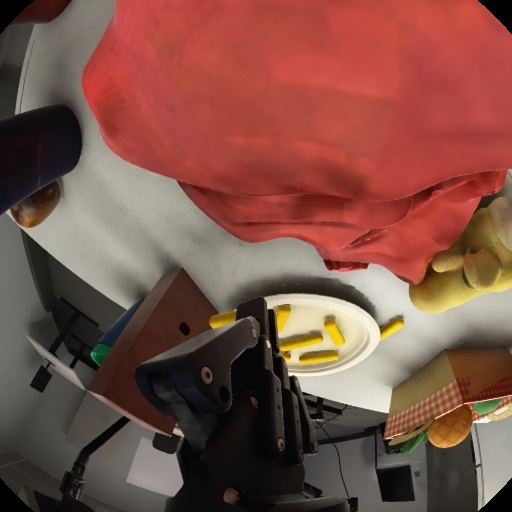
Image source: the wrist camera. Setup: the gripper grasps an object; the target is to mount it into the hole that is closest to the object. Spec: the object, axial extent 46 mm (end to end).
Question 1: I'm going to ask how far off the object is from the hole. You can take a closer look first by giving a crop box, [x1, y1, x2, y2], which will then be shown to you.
[140, 260, 250, 370]
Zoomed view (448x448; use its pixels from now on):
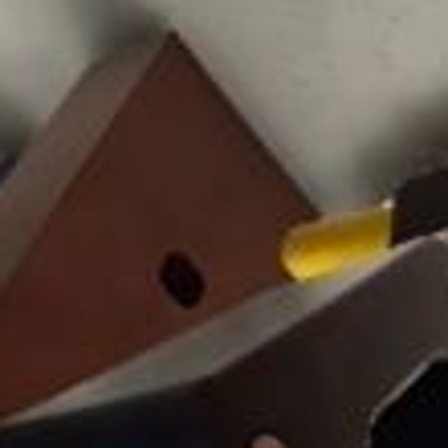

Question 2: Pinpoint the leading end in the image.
x=294, y=259

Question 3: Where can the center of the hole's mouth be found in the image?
x=182, y=279

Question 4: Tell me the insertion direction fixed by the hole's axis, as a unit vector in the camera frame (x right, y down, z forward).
[-0.86, 0.30, 0.41]

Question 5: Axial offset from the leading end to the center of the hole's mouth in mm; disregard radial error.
36.4 mm

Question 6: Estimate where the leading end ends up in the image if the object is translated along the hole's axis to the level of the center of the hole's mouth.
x=167, y=280

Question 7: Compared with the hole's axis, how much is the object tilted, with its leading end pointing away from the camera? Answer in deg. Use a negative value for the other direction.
-1.7

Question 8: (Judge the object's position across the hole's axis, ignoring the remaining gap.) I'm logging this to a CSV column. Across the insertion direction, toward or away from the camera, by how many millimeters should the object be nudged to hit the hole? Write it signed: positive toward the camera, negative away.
-4.5

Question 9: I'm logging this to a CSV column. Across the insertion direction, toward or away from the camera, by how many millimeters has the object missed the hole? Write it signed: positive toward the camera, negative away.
4.5
